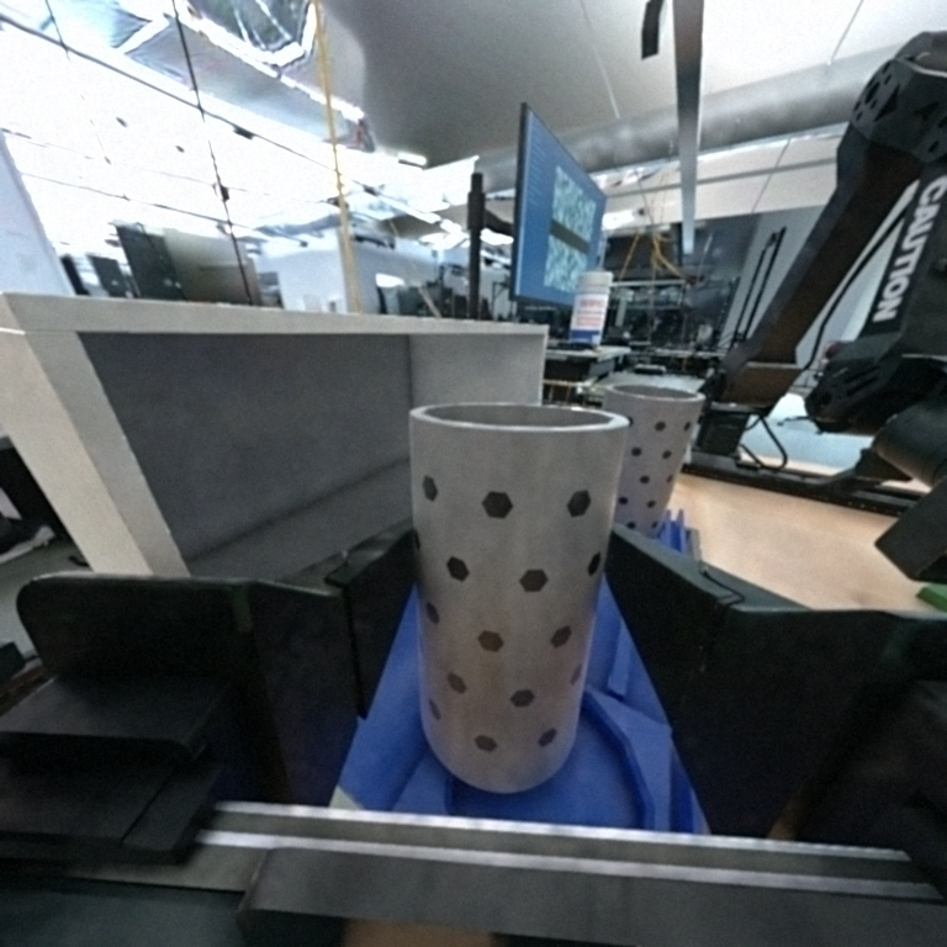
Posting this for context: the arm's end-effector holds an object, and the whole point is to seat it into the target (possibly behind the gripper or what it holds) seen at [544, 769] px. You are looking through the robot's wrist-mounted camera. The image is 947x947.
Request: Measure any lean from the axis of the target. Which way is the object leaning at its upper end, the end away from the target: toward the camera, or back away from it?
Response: Back away from it
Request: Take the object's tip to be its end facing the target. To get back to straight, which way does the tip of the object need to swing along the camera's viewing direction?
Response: Away from the camera
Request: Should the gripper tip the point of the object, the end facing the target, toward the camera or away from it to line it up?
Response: Away from it
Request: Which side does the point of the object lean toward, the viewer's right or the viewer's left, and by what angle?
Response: The viewer's right, 3°
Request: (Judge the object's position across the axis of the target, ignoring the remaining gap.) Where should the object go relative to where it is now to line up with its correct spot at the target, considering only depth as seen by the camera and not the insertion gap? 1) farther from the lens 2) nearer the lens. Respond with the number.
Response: 2
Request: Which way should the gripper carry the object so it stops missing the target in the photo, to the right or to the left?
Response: It should carry it to the right.
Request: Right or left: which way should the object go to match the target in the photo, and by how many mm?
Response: Right, 20.0 mm
